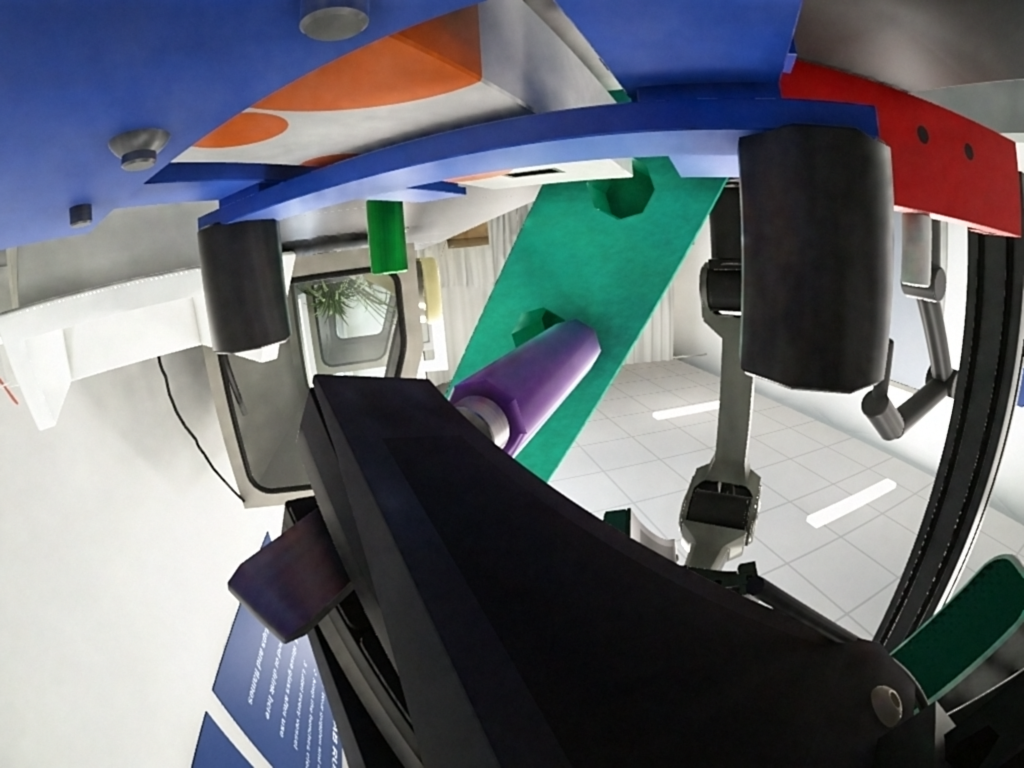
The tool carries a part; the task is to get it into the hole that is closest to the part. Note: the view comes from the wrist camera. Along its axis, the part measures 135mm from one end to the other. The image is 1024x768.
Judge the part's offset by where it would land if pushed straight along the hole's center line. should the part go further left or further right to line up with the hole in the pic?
further left
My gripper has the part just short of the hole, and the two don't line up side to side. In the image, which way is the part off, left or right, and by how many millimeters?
Right, 13.3 mm
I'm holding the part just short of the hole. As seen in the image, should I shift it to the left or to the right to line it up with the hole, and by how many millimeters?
To the left, 13.3 mm
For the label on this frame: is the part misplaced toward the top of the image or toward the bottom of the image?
Bottom
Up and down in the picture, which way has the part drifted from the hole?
Down
